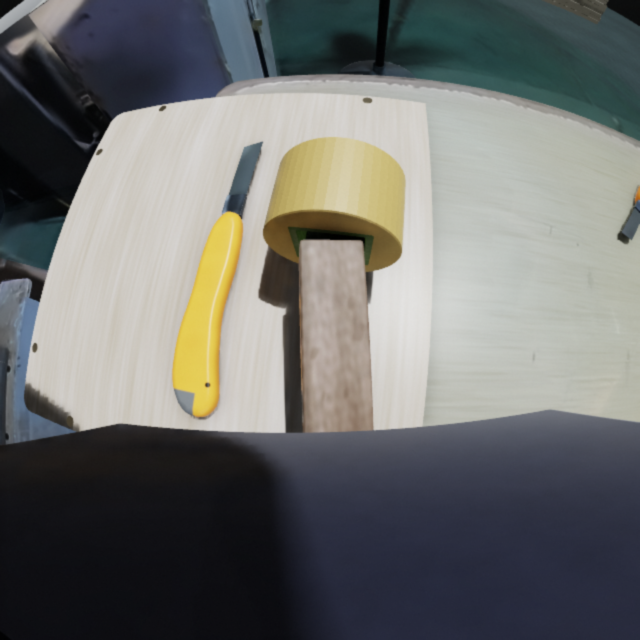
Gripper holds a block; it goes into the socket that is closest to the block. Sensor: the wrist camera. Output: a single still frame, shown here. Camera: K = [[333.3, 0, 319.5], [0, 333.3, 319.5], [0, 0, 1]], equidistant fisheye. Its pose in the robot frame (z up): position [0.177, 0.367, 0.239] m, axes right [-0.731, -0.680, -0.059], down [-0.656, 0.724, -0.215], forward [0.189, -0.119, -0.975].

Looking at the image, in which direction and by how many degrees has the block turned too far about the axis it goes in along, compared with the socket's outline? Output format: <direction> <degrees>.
clockwise 8

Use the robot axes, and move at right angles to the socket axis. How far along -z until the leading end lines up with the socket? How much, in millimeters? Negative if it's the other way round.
8.2

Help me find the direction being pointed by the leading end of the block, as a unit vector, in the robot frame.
[0.70, -0.71, 0.03]

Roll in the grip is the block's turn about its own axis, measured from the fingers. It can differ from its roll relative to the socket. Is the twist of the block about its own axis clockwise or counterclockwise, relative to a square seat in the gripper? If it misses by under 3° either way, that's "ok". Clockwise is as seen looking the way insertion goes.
Clockwise

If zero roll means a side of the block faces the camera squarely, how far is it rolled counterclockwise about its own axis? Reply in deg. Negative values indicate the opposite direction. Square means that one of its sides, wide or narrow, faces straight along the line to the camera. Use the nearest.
-7

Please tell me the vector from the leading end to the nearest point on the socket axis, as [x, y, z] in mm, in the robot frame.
[-0.3, -0.2, -8.2]

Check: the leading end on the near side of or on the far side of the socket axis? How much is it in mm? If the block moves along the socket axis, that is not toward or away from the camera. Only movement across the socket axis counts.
8.1 mm to the near side

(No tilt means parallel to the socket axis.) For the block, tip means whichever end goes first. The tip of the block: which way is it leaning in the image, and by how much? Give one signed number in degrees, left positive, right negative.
10°
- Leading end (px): [328, 250]
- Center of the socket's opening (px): [331, 247]
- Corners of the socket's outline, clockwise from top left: [295, 230], [366, 237], [362, 262], [302, 255]
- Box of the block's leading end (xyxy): [298, 239, 363, 260]
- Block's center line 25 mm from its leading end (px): [330, 296]
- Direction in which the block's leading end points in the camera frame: [-0.03, -0.98, 0.19]
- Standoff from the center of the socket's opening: 5.7 mm
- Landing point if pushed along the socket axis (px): [330, 240]
